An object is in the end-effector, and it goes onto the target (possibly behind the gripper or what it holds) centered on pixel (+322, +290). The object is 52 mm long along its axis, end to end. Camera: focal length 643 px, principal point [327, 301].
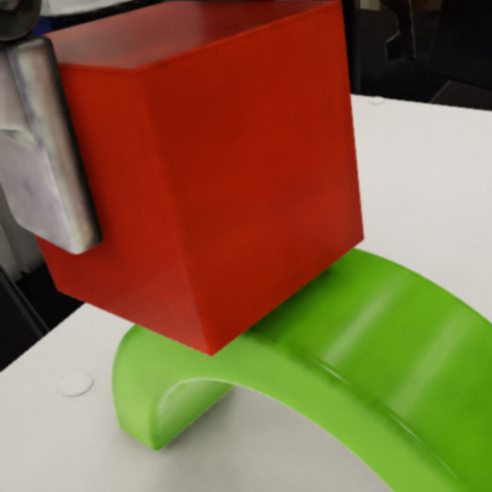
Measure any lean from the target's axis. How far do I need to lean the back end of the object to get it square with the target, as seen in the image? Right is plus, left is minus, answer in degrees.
4°
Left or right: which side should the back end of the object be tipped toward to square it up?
Right
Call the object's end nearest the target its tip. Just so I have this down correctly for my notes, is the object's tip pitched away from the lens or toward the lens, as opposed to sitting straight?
Toward
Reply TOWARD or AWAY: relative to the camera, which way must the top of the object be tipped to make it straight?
TOWARD
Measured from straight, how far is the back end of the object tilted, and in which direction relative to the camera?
4°, away from the camera
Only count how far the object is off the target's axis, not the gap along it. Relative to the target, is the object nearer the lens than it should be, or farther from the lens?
Farther
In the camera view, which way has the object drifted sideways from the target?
To the left
